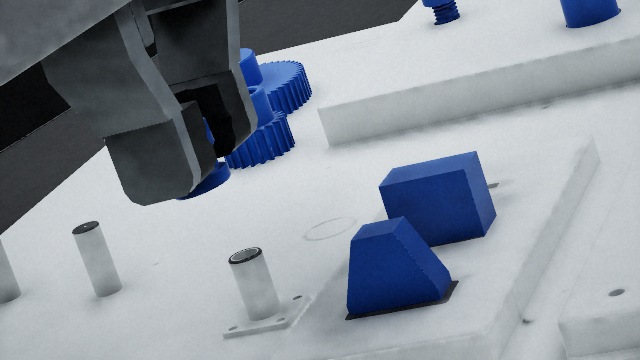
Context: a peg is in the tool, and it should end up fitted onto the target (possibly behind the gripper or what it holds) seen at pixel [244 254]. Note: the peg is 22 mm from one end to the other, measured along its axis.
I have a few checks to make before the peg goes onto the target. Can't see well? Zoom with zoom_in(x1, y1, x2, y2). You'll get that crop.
zoom_in(150, 170, 310, 330)
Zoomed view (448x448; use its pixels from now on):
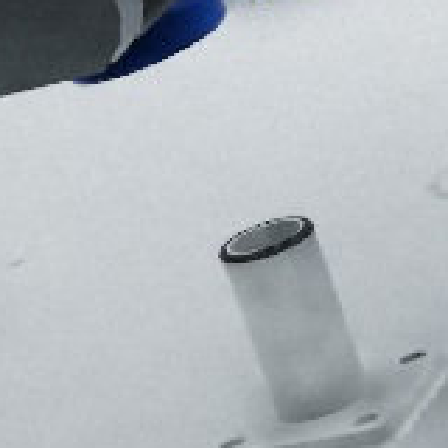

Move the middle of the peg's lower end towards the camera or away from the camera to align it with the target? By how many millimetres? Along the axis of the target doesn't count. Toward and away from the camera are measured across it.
1.1 mm towards

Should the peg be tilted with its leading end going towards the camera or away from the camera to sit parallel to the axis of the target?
away
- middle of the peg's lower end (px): (148, 48)
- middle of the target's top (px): (264, 236)
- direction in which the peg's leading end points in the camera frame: [0.38, 0.90, 0.22]
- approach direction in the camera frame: [0.31, 0.91, 0.27]
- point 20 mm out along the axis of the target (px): (186, 18)
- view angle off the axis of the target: 73.2°
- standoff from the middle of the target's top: 18.4 mm
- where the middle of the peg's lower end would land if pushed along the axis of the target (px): (220, 248)
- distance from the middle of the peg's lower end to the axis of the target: 4.0 mm
